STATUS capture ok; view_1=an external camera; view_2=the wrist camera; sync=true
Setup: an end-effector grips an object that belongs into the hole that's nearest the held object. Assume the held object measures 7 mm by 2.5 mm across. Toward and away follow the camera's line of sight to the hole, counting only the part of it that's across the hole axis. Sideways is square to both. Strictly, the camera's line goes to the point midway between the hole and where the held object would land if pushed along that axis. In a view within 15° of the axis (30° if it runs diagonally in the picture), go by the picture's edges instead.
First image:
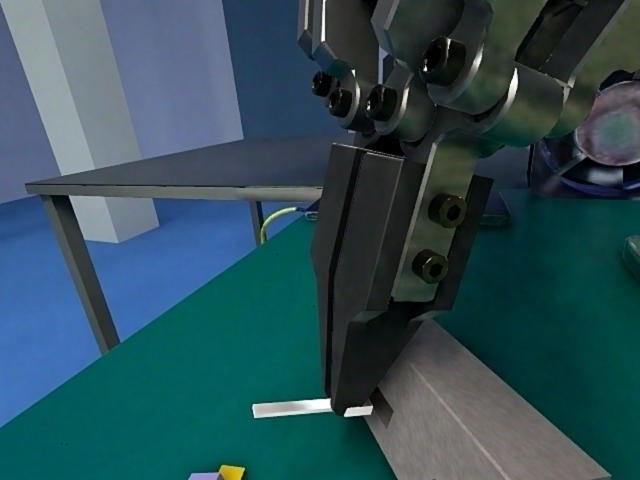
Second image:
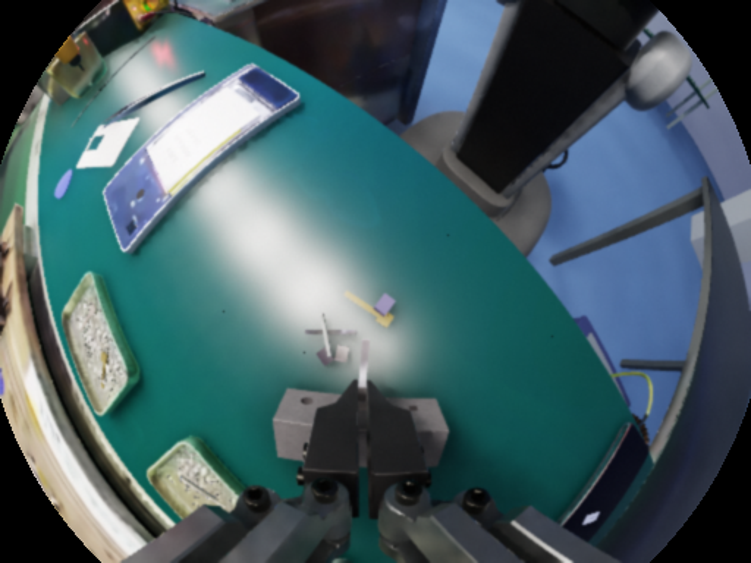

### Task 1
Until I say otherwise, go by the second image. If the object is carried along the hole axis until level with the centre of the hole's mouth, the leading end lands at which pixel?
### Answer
(360, 408)
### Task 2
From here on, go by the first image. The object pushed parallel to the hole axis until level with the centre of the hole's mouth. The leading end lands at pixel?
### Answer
(383, 399)
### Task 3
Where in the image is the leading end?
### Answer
(365, 399)
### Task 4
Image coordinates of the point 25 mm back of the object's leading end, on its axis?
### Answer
(267, 407)
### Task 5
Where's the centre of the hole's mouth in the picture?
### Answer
(380, 405)
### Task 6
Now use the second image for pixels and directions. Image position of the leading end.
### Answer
(361, 399)
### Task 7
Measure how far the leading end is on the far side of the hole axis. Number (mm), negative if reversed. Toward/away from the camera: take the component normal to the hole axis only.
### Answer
-1.9
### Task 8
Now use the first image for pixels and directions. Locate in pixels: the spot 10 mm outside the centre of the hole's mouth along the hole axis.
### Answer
(345, 406)
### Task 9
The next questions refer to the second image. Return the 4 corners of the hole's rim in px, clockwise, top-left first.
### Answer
(349, 401), (371, 403), (372, 410), (348, 409)
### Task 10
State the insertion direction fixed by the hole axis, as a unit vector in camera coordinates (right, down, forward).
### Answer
[-0.10, 0.98, 0.18]
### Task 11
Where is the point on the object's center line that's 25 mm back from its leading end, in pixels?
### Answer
(365, 347)
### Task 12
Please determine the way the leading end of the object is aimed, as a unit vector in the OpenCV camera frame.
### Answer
[-0.09, 0.99, 0.13]
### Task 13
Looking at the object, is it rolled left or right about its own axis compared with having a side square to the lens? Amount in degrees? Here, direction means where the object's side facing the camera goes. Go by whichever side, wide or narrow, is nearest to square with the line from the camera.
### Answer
Hard to tell from this view: somewhere between 26° left and 12° right. I'd look again from closer, or from another side.
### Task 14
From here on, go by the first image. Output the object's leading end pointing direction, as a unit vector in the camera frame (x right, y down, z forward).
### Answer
[0.93, 0.10, 0.36]
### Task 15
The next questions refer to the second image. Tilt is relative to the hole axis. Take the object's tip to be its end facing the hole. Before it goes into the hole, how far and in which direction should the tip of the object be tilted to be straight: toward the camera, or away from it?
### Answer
3° away from the camera
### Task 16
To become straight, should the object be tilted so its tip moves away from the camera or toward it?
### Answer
It should be tilted so its tip moves away from the camera.
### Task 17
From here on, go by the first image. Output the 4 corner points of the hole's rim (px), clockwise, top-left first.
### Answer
(374, 382), (393, 411), (386, 429), (368, 399)
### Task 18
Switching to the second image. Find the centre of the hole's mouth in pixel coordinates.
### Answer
(360, 406)
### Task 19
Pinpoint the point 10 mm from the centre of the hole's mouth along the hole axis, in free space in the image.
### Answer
(362, 388)
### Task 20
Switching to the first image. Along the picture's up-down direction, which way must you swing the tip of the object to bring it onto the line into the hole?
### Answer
Downward
